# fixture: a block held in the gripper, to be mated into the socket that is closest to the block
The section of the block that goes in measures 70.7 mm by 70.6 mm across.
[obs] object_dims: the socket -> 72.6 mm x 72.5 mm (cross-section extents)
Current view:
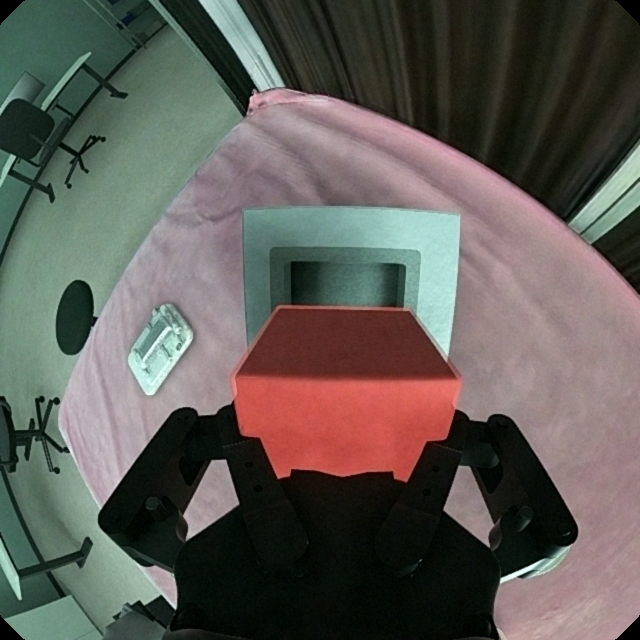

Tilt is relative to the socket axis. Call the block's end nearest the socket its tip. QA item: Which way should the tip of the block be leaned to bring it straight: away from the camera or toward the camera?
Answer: The tip should be leaned 4° away from the camera.
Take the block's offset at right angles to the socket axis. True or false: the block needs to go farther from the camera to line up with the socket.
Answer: False
